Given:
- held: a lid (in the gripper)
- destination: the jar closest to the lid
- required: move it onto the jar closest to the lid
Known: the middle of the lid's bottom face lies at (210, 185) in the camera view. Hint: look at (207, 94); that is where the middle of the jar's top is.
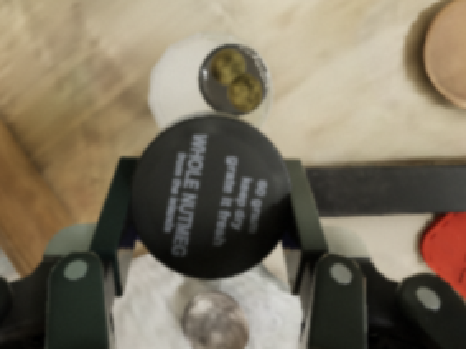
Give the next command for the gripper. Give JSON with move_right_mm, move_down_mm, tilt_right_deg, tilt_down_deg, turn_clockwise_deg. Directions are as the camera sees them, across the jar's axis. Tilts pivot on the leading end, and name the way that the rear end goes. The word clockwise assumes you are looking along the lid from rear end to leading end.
{"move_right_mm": -2.5, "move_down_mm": -29.9, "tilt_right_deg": -12, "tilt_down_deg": 2, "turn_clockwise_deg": 0}
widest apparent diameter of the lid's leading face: 149 px
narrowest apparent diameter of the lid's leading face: 147 px
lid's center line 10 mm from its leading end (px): (211, 194)
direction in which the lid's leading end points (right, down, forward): [-0.07, -0.02, 1.00]
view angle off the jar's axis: 11.9 degrees
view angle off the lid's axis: 16.9 degrees
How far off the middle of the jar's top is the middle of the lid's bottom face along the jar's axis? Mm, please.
Hard to tell when looking along the axis: roughly 6 to 21 mm. A look from the side would help.
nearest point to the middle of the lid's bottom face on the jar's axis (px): (203, 97)
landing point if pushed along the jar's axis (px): (214, 177)
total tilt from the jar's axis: 12.0 degrees
